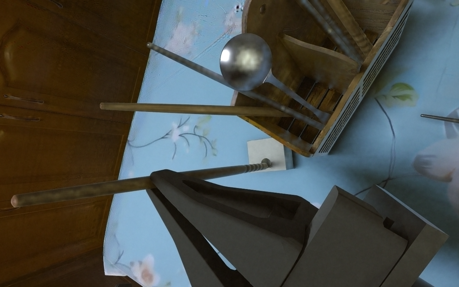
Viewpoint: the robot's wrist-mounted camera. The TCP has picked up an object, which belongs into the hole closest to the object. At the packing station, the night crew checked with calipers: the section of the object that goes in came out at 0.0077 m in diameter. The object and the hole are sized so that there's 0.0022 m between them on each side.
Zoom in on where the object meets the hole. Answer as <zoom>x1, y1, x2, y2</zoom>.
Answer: <zoom>220, 110, 320, 210</zoom>
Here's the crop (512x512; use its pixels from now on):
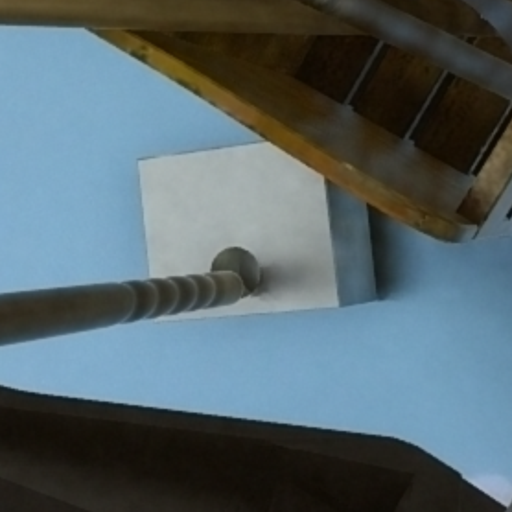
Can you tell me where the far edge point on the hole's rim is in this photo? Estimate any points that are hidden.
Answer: (210, 275)
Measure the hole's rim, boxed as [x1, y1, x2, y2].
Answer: [210, 246, 260, 299]
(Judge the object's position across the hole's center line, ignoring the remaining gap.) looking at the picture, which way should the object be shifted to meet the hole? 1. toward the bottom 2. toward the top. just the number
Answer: 2
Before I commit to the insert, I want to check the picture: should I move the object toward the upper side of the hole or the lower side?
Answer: Move it toward the upper side in the picture.
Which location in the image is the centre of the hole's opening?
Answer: (235, 273)
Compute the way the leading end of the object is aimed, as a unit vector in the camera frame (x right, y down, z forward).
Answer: [0.44, 0.04, 0.90]
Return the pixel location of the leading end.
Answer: (228, 287)
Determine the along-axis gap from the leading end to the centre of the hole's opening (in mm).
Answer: 12.2
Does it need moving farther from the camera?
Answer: Yes.
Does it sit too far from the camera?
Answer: No.
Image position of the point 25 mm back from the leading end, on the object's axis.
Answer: (189, 292)
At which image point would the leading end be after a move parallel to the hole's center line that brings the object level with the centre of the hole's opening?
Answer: (245, 286)
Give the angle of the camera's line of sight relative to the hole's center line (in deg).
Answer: 19.2
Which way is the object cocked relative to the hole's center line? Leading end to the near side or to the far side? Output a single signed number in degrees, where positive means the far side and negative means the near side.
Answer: +1.0
